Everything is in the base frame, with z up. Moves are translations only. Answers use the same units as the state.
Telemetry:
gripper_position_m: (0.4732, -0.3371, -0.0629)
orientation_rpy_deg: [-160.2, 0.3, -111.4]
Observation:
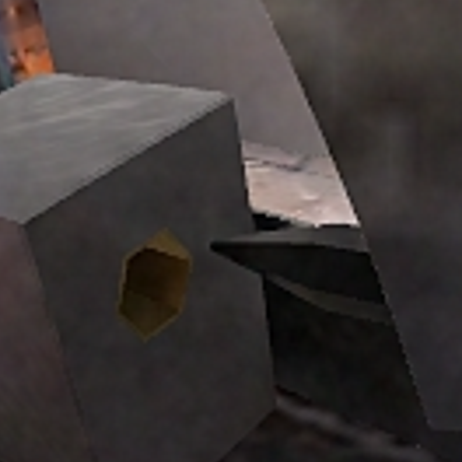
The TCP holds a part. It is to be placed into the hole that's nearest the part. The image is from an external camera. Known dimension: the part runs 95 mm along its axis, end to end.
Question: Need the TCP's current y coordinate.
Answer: -0.3371
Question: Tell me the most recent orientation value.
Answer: [-160.2, 0.3, -111.4]
